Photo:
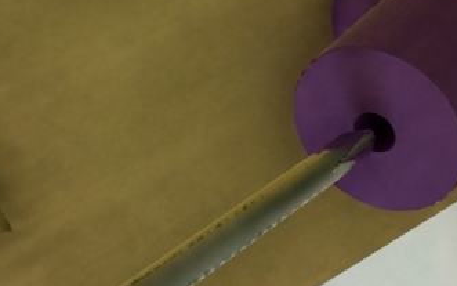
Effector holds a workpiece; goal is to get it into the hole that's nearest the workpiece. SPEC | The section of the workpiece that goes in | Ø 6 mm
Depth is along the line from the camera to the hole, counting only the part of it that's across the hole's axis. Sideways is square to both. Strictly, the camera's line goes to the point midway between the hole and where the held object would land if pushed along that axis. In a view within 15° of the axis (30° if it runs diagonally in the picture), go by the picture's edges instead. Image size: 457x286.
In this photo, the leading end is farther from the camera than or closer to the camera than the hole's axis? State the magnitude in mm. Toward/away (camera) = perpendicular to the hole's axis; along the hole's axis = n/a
closer, 0.4 mm

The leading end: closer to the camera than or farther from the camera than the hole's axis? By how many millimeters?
closer, 0.4 mm

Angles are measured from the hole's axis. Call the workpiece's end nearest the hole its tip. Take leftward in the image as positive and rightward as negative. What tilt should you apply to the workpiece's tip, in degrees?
8.8°

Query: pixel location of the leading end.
[370, 134]

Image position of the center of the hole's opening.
[374, 132]

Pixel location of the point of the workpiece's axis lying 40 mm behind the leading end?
[216, 244]

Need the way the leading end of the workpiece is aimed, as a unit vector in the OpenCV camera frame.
[0.70, -0.40, 0.59]

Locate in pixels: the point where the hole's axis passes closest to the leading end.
[370, 136]

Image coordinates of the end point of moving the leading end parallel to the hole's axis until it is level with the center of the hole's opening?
[374, 130]
